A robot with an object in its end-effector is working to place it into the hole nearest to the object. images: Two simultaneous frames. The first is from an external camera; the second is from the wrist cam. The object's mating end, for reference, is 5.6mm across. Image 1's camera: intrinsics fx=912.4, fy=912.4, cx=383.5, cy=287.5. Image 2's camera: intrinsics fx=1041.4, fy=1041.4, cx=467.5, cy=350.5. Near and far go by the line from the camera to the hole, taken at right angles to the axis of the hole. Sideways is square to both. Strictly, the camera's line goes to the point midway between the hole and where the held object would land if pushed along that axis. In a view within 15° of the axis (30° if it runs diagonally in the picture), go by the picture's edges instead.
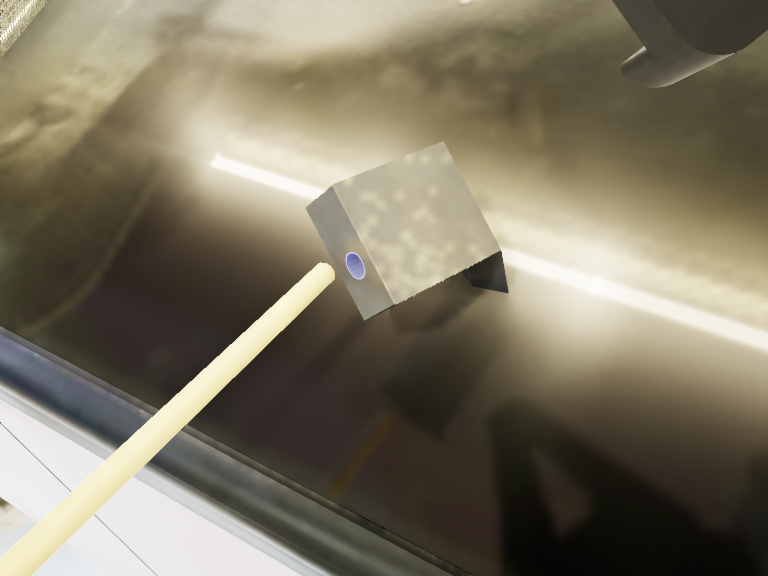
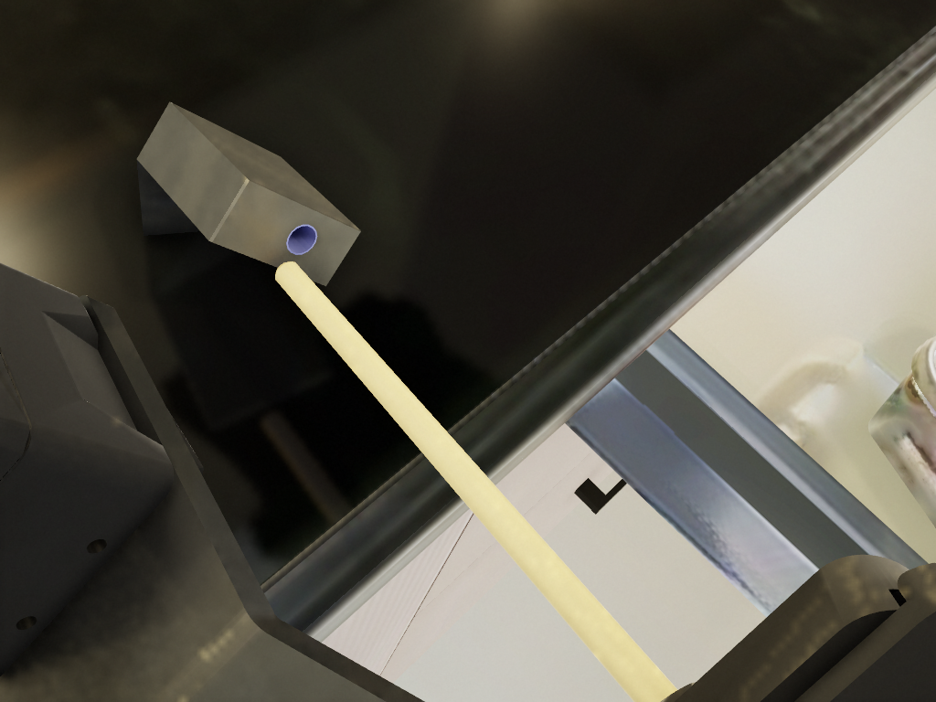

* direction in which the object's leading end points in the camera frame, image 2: [-0.64, -0.69, 0.34]
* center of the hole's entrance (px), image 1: [355, 265]
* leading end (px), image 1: [329, 268]
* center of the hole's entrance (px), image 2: [301, 239]
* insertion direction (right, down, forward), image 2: [-0.57, -0.54, 0.62]
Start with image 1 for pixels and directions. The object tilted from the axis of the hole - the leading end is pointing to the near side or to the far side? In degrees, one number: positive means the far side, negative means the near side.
-7
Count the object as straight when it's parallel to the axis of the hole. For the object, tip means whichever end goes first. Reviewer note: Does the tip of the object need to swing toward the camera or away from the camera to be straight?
The tip needs to swing 7° away from the camera.
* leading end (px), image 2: [283, 268]
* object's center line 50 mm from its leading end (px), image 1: [177, 412]
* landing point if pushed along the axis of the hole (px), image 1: [337, 264]
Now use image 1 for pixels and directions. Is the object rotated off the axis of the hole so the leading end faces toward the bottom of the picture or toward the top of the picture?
up
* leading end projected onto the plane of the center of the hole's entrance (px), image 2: [276, 261]
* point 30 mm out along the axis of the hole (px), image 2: [377, 315]
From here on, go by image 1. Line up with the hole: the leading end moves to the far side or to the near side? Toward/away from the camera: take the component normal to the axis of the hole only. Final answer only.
near side
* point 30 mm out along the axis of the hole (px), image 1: [252, 313]
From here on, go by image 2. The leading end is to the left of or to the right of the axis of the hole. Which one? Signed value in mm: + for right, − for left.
-6.8
